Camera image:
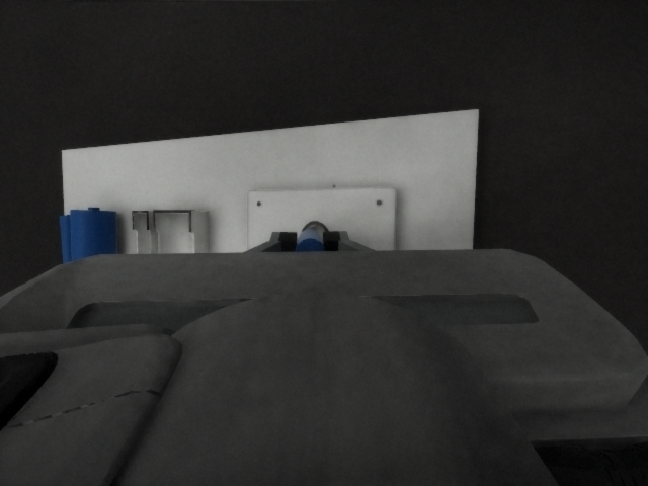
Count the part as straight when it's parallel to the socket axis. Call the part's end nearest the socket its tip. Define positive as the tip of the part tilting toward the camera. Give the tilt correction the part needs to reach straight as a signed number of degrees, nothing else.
21
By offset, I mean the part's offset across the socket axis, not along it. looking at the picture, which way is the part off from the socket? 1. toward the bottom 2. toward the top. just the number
1
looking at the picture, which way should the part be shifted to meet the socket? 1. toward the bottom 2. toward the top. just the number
2
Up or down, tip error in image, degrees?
Up 8°
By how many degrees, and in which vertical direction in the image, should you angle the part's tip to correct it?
8° down
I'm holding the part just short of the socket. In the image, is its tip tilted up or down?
Up
